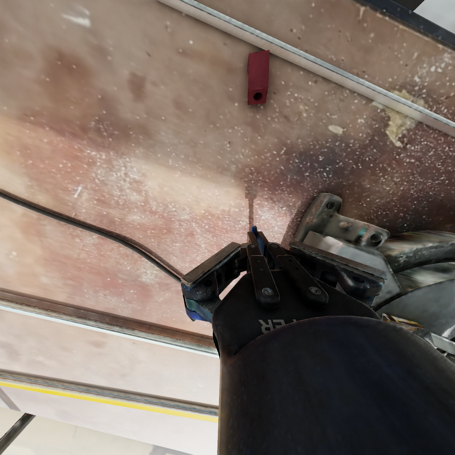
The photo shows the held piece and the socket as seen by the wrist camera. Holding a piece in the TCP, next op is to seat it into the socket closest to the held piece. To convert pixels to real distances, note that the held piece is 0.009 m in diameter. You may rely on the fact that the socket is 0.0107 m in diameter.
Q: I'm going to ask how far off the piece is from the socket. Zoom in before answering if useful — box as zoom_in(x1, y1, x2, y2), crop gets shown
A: zoom_in(110, 80, 320, 290)
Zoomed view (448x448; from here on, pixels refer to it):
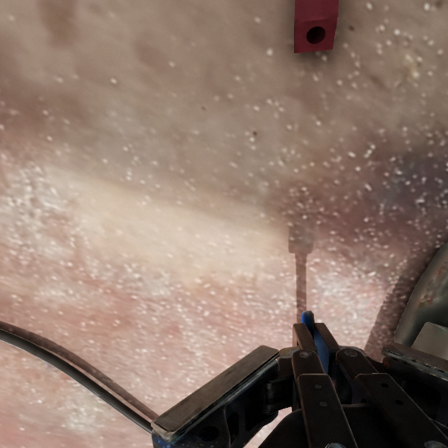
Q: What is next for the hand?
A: Tilt the piece's rear end 3 deg to the left and 6 deg away from the viewer, pivoting on its leading end. Then push it straight in.
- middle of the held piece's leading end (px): [307, 310]
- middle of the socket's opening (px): [315, 35]
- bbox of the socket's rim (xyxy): [306, 26, 325, 43]
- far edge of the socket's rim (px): [315, 43]
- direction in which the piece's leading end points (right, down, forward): [-0.02, -1.00, 0.06]
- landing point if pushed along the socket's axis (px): [315, 35]
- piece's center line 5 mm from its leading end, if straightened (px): [307, 319]
